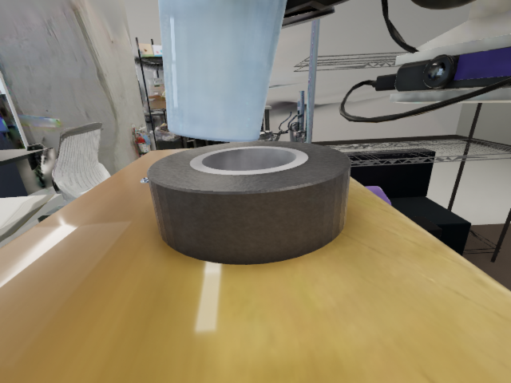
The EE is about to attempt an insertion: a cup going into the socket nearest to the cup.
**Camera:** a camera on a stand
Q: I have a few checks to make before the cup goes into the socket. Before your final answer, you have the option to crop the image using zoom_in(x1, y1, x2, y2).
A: zoom_in(80, 0, 380, 300)
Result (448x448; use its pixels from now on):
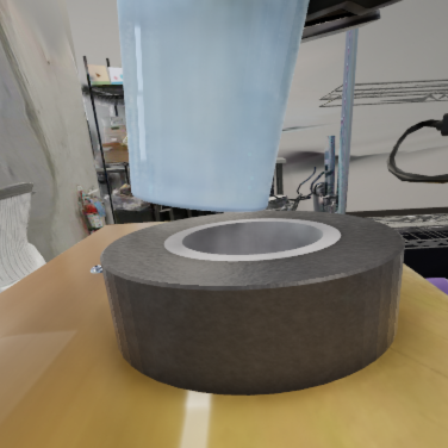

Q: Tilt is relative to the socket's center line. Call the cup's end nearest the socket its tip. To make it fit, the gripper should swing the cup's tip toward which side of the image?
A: Right

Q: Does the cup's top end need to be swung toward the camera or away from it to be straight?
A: The top end needs to be swung toward the camera.

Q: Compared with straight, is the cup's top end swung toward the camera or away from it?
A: The top end is swung away from the camera.
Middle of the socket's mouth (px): [252, 235]
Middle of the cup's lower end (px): [201, 201]
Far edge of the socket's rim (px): [248, 221]
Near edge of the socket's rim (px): [259, 254]
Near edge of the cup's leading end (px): [197, 210]
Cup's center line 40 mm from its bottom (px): [211, 42]
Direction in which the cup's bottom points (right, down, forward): [-0.11, 0.94, 0.31]
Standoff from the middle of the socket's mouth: 10.8 mm
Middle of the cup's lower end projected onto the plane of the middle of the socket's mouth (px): [205, 238]
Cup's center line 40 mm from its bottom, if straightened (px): [184, 39]
